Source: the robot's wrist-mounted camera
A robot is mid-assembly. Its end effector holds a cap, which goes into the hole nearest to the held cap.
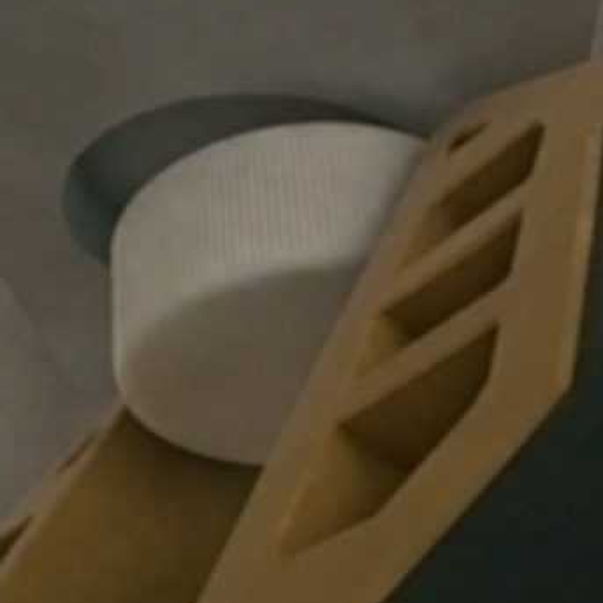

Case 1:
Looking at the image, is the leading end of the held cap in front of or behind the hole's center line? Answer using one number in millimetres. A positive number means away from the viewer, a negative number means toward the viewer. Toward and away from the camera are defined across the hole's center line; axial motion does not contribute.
0.4
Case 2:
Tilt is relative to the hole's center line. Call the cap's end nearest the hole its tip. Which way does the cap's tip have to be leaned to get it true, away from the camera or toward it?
Toward
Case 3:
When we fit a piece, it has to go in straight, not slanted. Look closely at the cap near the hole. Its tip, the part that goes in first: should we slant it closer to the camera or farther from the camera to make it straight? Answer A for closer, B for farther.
A
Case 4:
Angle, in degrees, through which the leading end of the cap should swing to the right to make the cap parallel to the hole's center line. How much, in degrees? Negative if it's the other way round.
3
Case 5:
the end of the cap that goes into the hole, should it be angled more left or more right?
right
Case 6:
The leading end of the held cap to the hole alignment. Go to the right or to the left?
Left
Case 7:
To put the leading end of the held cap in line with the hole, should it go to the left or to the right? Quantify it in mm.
4.8 mm left
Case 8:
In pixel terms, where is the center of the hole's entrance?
[253, 213]
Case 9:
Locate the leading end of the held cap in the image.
[306, 254]
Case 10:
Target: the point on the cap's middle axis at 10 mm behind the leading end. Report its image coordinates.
[317, 345]
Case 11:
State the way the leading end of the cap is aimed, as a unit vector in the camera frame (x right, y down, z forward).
[-0.15, -0.73, 0.67]
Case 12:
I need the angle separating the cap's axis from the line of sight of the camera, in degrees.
54
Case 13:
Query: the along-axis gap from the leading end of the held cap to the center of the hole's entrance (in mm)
4.4
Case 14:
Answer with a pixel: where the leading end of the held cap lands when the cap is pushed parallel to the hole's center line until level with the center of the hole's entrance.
[304, 215]
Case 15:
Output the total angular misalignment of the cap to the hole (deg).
7
